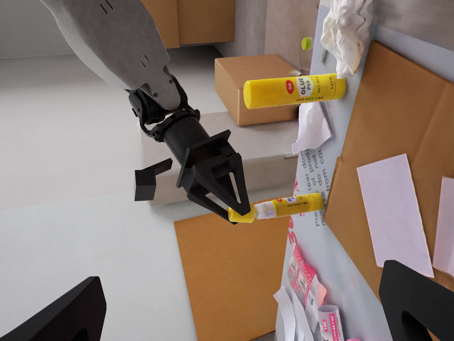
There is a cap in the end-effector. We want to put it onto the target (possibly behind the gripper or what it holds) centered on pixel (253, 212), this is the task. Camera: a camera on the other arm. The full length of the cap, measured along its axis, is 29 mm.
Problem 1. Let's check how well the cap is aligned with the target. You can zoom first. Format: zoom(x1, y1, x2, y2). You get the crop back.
zoom(220, 160, 320, 260)
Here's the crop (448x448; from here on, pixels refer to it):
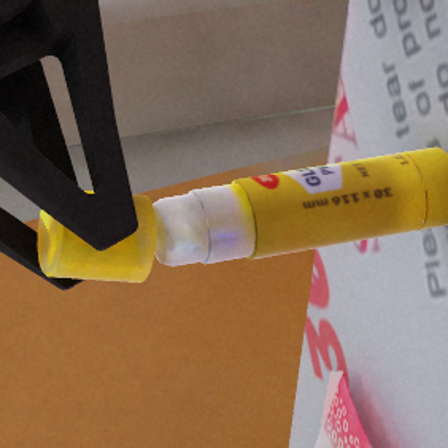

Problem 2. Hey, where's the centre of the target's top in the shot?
[152, 235]

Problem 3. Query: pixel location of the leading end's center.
[142, 238]

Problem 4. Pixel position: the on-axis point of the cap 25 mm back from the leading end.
[61, 233]

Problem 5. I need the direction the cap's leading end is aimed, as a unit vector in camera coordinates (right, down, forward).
[0.97, 0.10, 0.24]

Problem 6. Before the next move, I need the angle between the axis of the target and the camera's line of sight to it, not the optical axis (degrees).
74°

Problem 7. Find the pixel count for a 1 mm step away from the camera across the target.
0.9

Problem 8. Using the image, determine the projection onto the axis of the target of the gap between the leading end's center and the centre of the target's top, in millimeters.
5.3 mm

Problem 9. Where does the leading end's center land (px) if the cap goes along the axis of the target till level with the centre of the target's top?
[159, 235]

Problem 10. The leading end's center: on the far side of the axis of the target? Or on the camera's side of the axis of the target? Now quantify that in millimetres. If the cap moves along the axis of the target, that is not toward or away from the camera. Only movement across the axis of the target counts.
camera's side, 7.3 mm

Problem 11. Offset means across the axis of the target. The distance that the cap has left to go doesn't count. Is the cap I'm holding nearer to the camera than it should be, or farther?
It's nearer than it should be.

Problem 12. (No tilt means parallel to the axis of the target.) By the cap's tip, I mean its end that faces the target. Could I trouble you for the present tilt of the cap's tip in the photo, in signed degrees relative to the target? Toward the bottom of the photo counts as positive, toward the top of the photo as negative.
+13°

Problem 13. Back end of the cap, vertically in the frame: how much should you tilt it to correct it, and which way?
13°, down

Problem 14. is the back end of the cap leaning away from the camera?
no

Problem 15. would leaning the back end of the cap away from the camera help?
yes
